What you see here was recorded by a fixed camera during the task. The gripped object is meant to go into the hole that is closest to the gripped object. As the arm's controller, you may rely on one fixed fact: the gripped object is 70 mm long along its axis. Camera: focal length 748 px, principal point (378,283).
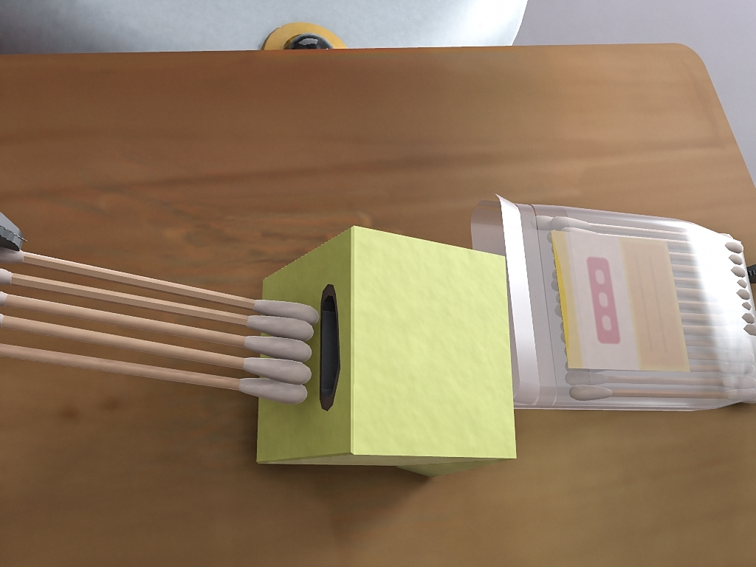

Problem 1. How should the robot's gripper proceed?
Tilt the gripped object's tail end 4 degrees down in the image and 11 degrees closer to the camera, pivoting on its leading end. Move the gripped object 2.2 mm up in the image and 0.8 mm closer to the camera. Then guide it straight in.

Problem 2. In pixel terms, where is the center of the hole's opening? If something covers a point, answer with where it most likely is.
(330,345)

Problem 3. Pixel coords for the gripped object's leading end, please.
(314,354)

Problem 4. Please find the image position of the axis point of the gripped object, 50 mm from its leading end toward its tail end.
(46,306)

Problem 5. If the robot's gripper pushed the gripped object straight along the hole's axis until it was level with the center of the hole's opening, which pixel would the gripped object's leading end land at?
(327,356)

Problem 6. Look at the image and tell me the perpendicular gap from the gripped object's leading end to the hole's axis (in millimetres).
2.4 mm
